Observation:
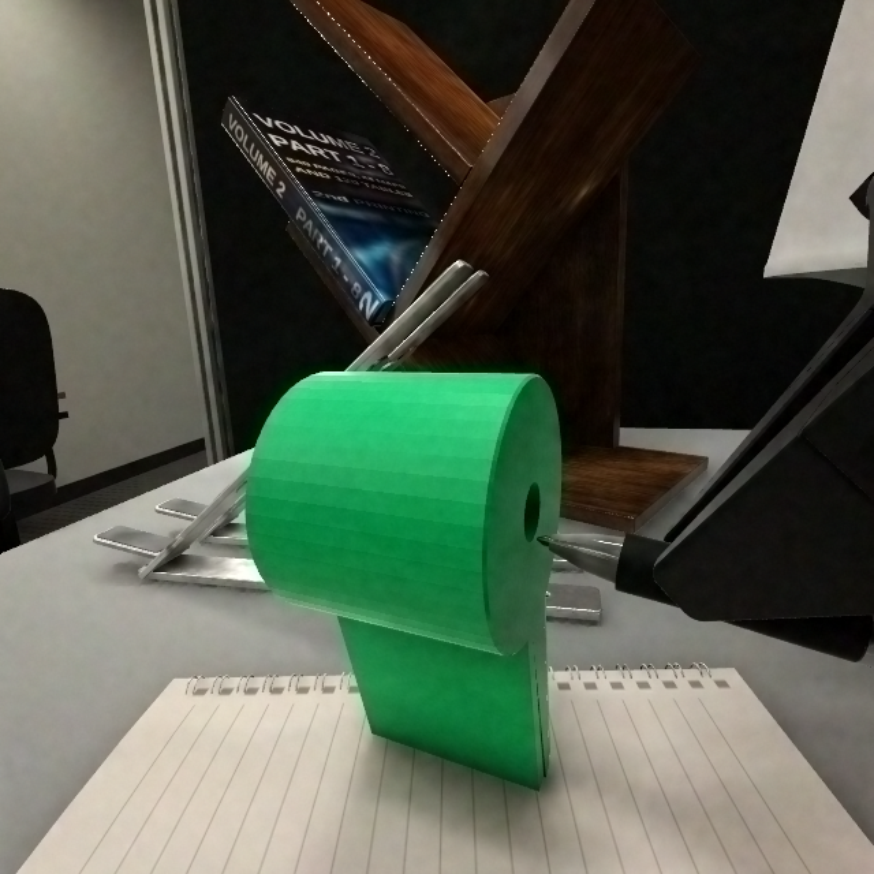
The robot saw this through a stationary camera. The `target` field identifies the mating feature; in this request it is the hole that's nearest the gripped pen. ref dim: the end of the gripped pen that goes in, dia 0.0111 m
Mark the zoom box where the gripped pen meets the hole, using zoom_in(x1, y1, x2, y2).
zoom_in(460, 440, 660, 640)
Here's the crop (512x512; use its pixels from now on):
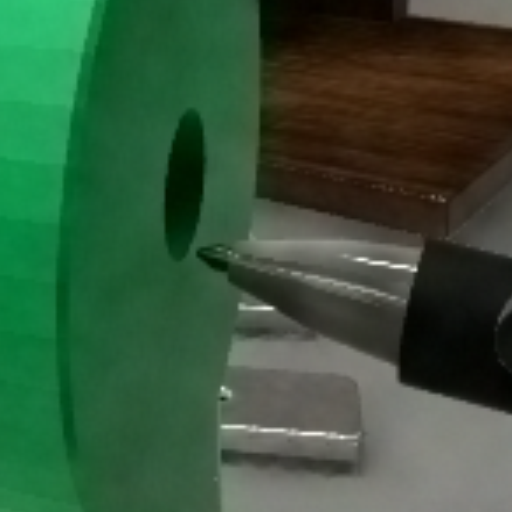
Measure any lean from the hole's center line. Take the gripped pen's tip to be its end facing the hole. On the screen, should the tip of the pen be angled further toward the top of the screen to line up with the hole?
No
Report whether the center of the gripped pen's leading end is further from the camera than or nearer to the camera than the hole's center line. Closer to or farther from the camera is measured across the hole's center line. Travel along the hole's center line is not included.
further
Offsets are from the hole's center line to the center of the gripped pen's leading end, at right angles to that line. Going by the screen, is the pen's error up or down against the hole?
The error is down on the screen.
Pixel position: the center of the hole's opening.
(185, 184)
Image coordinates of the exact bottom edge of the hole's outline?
(177, 262)
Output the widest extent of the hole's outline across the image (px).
155 px
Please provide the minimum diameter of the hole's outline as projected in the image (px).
38 px
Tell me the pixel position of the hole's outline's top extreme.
(193, 108)
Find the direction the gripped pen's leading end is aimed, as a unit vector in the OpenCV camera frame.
[-0.87, -0.17, 0.46]
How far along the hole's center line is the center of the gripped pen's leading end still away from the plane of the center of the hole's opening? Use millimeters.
1.1 mm
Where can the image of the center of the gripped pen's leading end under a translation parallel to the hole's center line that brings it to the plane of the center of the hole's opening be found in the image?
(184, 250)
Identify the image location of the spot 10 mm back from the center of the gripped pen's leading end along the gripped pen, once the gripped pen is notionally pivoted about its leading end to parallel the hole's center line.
(326, 270)
